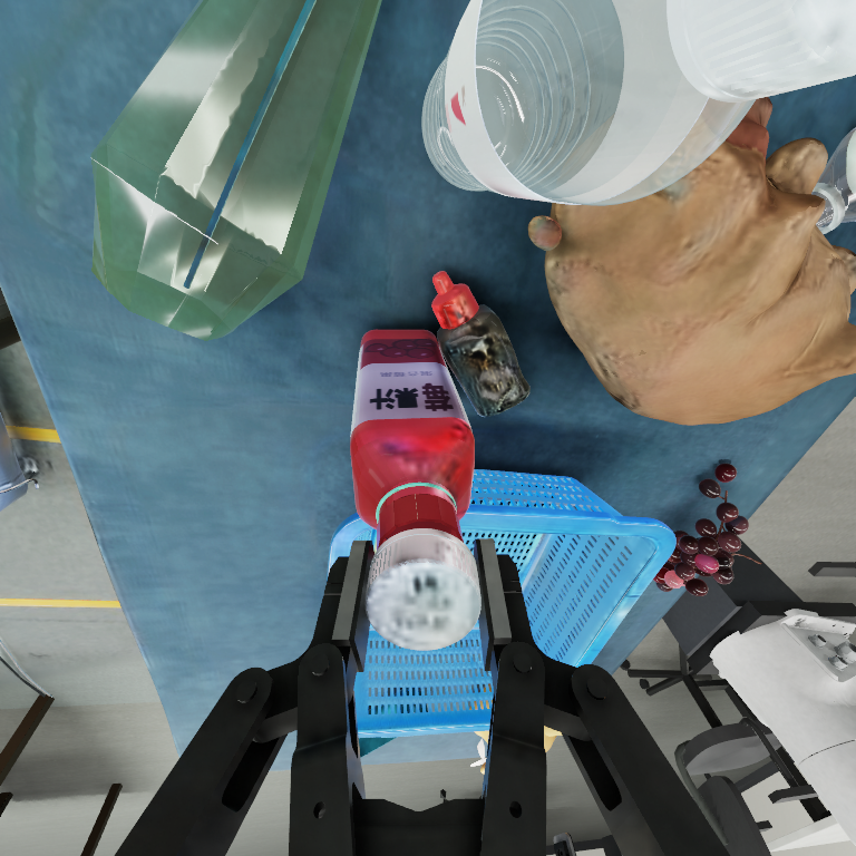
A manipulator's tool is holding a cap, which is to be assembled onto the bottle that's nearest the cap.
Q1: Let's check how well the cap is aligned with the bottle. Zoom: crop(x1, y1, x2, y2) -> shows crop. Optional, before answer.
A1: crop(340, 500, 510, 670)
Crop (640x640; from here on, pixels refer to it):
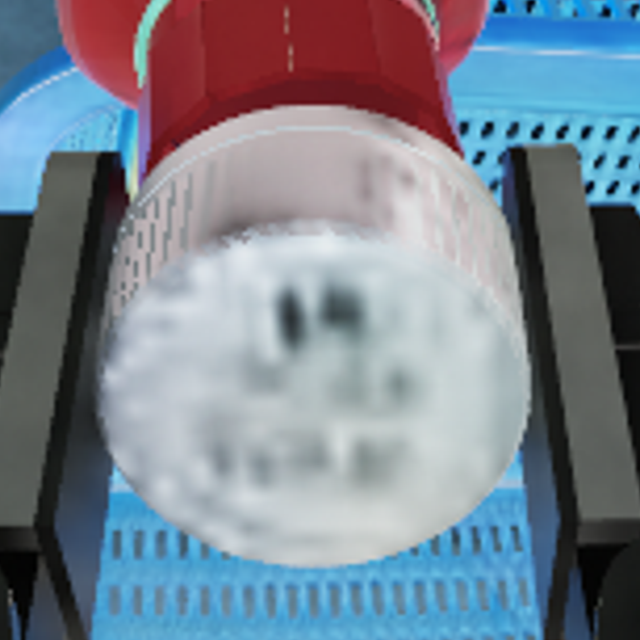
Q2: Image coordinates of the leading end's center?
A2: (314, 277)
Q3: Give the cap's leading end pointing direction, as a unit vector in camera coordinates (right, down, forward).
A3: [0.00, -0.34, 0.94]
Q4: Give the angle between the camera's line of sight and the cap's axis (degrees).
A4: 41 degrees
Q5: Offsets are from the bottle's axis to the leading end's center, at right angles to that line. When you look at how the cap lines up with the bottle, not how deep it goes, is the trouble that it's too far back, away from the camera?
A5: Yes
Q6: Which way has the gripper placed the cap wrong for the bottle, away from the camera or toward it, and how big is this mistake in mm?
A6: Away from the camera, 2.2 mm.
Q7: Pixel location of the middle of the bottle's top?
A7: (303, 185)
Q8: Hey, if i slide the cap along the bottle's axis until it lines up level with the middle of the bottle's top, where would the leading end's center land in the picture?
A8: (305, 199)
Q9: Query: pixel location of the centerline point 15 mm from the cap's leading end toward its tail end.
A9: (312, 394)
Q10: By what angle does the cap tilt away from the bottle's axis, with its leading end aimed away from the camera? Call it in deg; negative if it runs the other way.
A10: 14
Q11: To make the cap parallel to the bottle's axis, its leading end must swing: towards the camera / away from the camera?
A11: Towards
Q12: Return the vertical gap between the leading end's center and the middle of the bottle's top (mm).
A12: 9.5 mm
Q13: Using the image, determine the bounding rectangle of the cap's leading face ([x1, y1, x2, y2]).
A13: [113, 105, 514, 434]
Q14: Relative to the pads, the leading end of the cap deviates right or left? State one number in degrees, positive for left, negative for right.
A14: 1
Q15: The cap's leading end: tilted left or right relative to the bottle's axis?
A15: Right
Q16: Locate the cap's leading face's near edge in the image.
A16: (299, 105)
